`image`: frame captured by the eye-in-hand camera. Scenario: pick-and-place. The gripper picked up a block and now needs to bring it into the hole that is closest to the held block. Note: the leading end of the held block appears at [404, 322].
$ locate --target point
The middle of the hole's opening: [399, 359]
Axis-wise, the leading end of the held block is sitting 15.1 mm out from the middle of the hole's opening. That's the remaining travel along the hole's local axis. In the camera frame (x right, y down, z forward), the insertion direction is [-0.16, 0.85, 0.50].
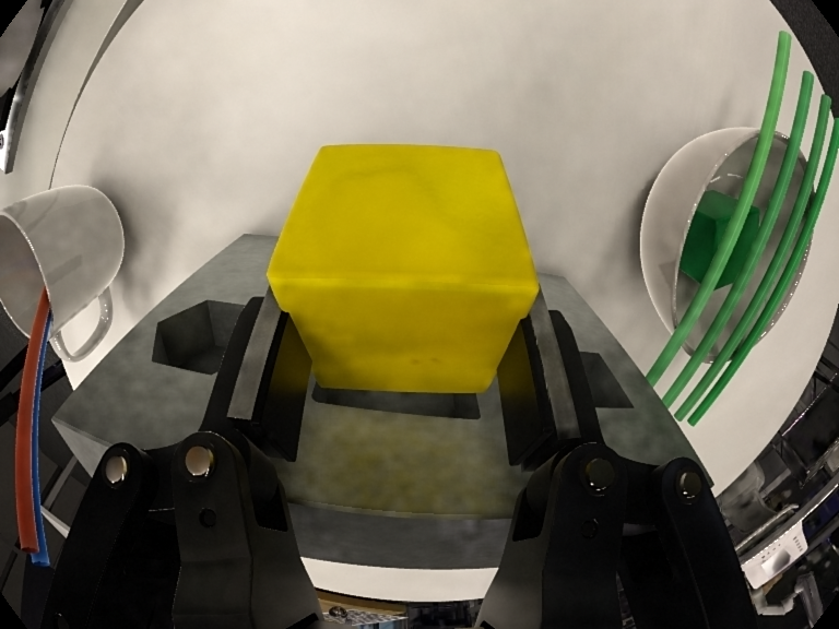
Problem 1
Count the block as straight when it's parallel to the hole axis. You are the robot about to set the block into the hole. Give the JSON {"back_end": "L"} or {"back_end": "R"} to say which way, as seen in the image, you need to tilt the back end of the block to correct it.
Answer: {"back_end": "R"}

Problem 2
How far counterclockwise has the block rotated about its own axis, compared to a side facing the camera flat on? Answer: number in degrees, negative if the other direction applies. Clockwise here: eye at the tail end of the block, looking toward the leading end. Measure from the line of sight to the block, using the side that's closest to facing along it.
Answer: -2

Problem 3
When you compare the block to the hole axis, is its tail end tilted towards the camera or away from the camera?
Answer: towards

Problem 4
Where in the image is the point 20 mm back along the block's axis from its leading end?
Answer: [404, 281]

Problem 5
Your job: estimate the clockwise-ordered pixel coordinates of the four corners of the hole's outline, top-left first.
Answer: [339, 312], [461, 328], [481, 420], [309, 401]

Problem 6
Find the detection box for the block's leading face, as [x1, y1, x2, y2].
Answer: [317, 264, 485, 394]

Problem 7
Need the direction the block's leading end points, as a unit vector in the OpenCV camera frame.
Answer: [-0.04, 0.57, 0.82]

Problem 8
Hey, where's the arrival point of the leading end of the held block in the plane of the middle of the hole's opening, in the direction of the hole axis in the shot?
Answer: [398, 358]

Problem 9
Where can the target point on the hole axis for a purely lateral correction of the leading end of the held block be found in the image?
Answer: [404, 322]

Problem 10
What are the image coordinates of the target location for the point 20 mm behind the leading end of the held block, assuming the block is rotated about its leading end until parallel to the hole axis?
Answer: [413, 265]
